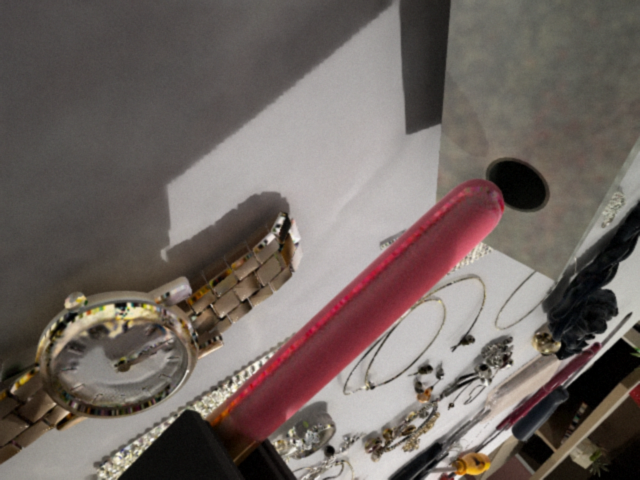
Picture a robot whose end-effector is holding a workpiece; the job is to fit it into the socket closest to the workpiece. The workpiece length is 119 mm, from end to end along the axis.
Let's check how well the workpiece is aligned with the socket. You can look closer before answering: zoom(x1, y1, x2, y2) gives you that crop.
zoom(310, 70, 630, 390)
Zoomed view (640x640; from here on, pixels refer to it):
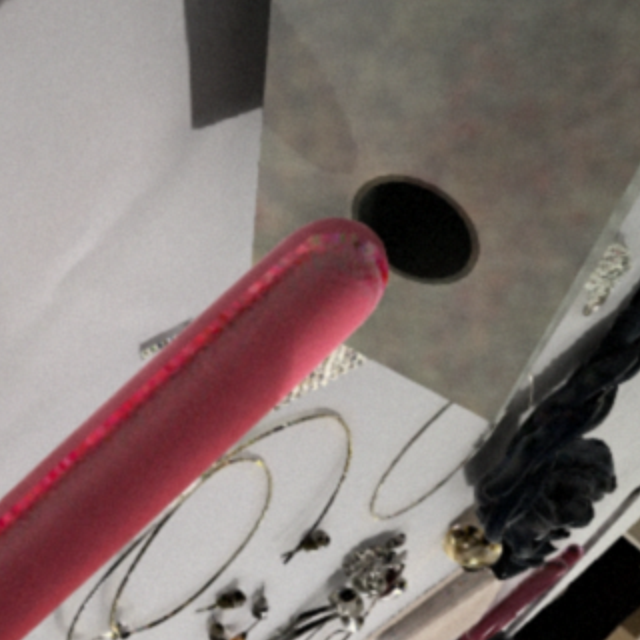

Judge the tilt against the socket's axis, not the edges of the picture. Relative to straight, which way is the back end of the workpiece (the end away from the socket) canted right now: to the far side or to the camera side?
Far side

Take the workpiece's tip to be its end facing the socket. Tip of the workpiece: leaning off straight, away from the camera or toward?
Toward

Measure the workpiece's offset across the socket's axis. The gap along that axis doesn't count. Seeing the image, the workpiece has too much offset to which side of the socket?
The left

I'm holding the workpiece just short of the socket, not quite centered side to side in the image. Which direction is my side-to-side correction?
Rightward.

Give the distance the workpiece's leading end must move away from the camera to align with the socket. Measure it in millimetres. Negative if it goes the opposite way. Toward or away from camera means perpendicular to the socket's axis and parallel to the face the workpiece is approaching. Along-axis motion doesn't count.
0.8

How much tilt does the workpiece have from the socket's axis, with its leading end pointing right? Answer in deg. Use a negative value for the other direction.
10

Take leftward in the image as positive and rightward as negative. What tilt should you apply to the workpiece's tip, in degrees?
10°
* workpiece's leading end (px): (371, 235)
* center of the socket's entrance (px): (412, 232)
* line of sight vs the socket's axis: 52°
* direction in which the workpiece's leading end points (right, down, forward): [0.74, -0.67, 0.02]
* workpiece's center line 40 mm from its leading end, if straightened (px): (145, 532)
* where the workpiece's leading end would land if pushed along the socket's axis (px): (390, 211)
